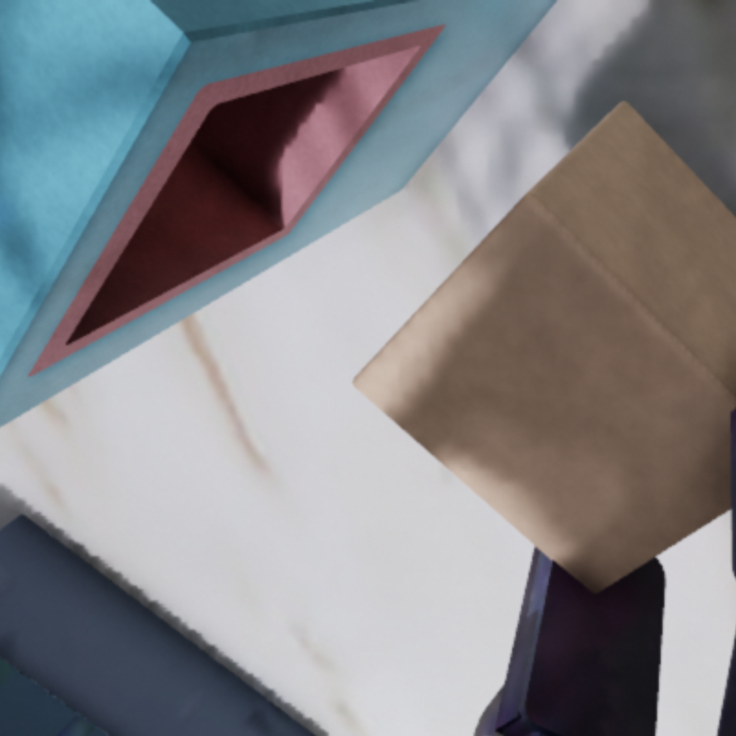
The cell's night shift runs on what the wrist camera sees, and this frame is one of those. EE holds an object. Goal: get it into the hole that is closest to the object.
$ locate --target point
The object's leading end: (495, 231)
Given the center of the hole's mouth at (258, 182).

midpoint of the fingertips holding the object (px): (696, 467)
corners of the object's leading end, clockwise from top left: (526, 192), (625, 97), (476, 254), (347, 384)
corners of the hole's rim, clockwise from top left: (213, 105), (421, 45), (285, 228), (63, 347)
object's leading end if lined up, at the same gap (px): (404, 321)
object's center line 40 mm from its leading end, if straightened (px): (677, 411)
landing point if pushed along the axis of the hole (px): (358, 94)

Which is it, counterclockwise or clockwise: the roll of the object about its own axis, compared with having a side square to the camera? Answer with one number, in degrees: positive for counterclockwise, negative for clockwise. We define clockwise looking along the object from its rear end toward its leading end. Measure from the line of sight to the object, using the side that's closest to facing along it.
30

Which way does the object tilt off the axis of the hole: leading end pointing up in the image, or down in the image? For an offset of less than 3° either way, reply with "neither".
neither

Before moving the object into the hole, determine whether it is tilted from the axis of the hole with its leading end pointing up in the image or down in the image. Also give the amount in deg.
down, 1°

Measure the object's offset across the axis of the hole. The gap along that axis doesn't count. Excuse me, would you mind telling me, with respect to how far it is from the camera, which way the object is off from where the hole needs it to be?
Too far from the camera

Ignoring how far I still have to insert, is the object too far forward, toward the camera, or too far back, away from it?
It's too far back.

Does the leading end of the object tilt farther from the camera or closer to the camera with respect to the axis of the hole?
closer

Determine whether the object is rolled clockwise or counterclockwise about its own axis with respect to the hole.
counterclockwise

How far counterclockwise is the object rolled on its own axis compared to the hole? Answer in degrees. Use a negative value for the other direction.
2
